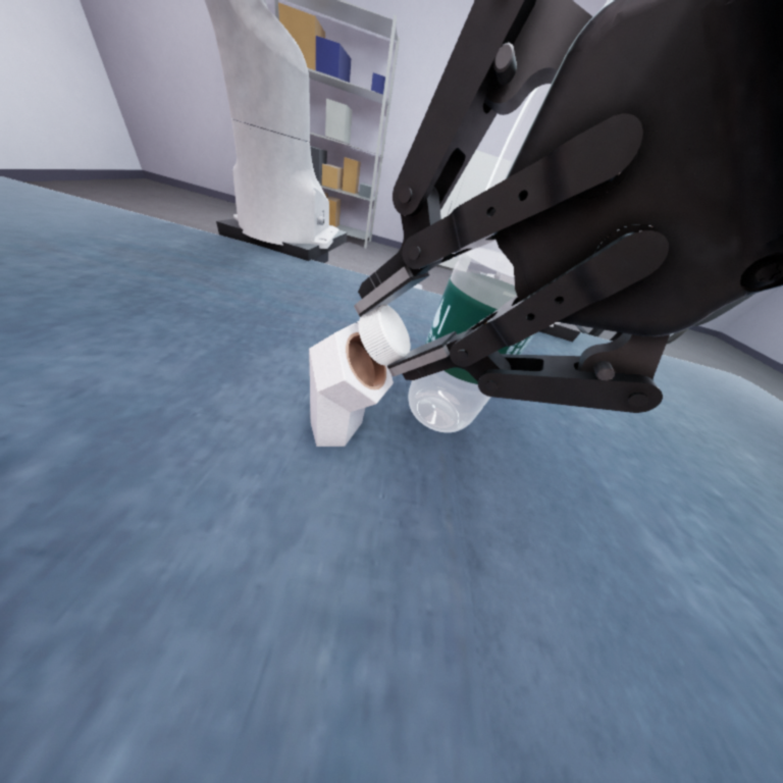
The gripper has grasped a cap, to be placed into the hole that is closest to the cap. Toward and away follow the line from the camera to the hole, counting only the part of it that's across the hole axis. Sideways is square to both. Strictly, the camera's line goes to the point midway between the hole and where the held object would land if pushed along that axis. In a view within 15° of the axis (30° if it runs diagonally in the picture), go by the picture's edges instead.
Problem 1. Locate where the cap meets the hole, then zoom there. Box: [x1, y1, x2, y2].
[260, 260, 420, 420]
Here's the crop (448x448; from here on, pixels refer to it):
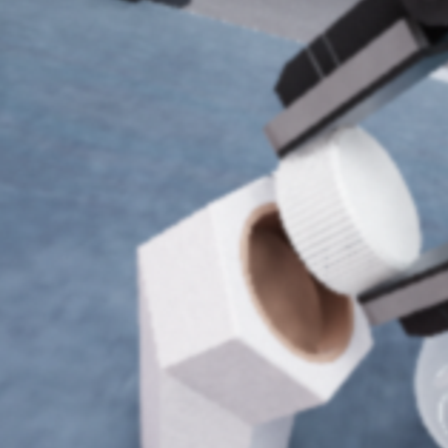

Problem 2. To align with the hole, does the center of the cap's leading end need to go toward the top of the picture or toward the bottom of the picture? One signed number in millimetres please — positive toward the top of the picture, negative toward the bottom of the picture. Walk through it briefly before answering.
Leading end at [326, 225], hole at [302, 282]
Gap along the axis ≈ 11.8 mm
Pushed straight in, it lands at [284, 246]
Its miss has a component of 40.6 px toward the top of the picture
Scale that way ≈ 4.7 px/mm
Offset = 40.6 / 4.7 = 8.6 mm
Answer: -8.6

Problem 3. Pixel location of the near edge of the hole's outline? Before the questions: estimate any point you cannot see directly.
[260, 305]

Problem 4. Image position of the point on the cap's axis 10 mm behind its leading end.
[365, 204]

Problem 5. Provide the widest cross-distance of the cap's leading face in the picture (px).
155

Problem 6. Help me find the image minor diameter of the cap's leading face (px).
71

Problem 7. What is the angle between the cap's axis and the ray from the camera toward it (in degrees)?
62

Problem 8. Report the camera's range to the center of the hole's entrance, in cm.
14.7 cm

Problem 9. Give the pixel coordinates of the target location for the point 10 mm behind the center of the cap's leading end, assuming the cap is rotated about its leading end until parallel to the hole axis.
[365, 205]

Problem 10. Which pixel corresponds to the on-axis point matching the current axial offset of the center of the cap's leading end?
[344, 263]
